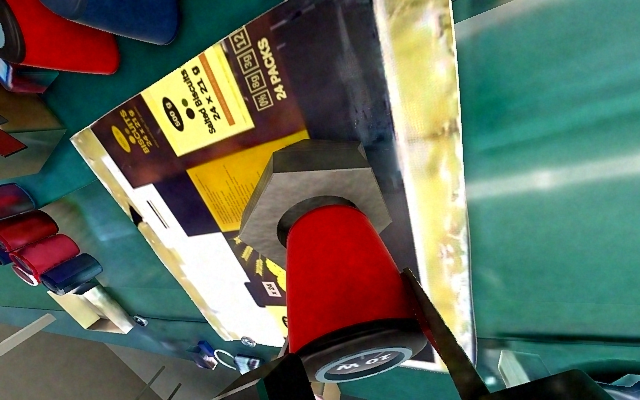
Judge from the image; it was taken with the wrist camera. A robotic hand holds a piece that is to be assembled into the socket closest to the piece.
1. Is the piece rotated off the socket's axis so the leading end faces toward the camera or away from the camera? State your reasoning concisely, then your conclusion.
Leading end at (329, 237)
50 mm back along its center line: (344, 292)
If it were straight, that would be at (345, 294)
The difference has a component of 1.9 px toward the camera
At about 0.63 px/mm, that's 1.9 / 0.63 = 3.0 mm
Its tail end leans asin(3.0 / 50) = 3° that way, so its leading end points away from the camera
Answer: Away
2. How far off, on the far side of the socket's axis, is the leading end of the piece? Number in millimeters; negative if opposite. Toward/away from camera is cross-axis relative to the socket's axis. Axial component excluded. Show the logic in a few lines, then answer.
Leading end at (329, 237), socket at (320, 229)
Gap along the axis ≈ 10.0 mm
Pushed straight in, it lands at (327, 228)
Its miss has a component of 0.9 px away from the camera
Scale that way ≈ 0.72 px/mm
Offset = 0.9 / 0.72 = 1.2 mm
Answer: 1.2
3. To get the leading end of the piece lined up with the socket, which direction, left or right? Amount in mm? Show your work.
Leading end at (329, 237), socket at (320, 229)
Gap along the axis ≈ 10.0 mm
Pushed straight in, it lands at (327, 228)
Its miss has a component of 6.7 px right
Scale that way ≈ 1.1 px/mm
Offset = 6.7 / 1.1 = 6.1 mm
Answer: Left, 6.1 mm
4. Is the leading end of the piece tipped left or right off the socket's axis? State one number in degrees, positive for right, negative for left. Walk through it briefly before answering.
Leading end at (329, 237)
50 mm back along its center line: (344, 292)
If it were straight, that would be at (345, 294)
The difference has a component of 0.8 px left
At about 1.48 px/mm, that's 0.8 / 1.48 = 0.5 mm
Its tail end leans asin(0.5 / 50) = 1° that way, so its leading end points right
Answer: 1
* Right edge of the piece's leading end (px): (370, 226)
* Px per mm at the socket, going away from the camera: 0.7
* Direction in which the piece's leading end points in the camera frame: [-0.16, -0.59, 0.79]
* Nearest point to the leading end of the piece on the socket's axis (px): (322, 238)
